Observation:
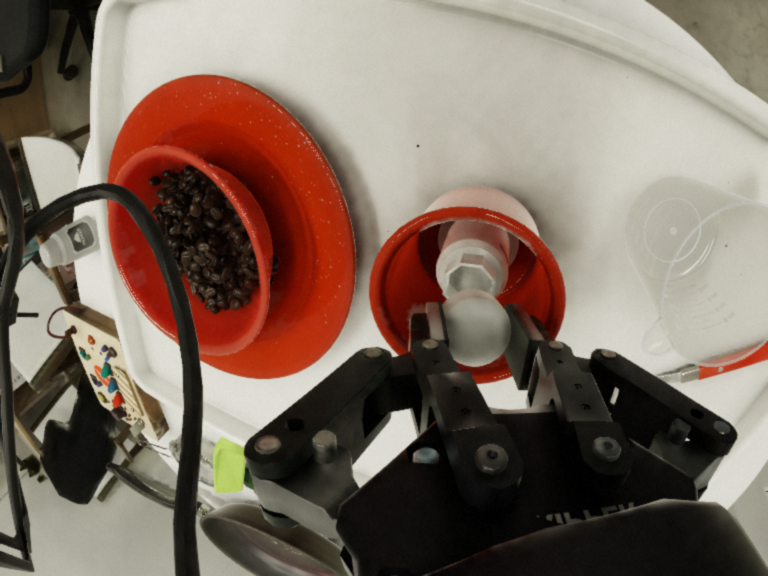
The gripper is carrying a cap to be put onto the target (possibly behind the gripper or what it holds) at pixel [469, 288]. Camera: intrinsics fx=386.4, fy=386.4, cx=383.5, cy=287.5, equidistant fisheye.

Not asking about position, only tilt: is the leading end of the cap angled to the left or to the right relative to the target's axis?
Left
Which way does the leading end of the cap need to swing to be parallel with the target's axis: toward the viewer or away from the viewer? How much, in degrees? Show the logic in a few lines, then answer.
Leading end at (471, 325)
10 mm back along its center line: (475, 330)
If it were straight, that would be at (468, 337)
The difference has a component of 7.4 px toward the viewer
At about 1.99 px/mm, that's 7.4 / 1.99 = 3.7 mm
Its back end leans asin(3.7 / 10) = 22° that way, so its leading end points away from the viewer
Answer: 22° toward
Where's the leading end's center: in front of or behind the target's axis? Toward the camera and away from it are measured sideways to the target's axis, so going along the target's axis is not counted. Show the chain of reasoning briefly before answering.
Leading end at (471, 325), target at (469, 288)
Gap along the axis ≈ 17.5 mm
Pushed straight on, it lands at (474, 306)
Its miss has a component of 16.7 px away from the viewer
Scale that way ≈ 1.86 px/mm
Offset = 16.7 / 1.86 = 9.0 mm
Answer: Behind
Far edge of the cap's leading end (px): (466, 359)
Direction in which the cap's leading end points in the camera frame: [0.05, -0.11, 0.99]
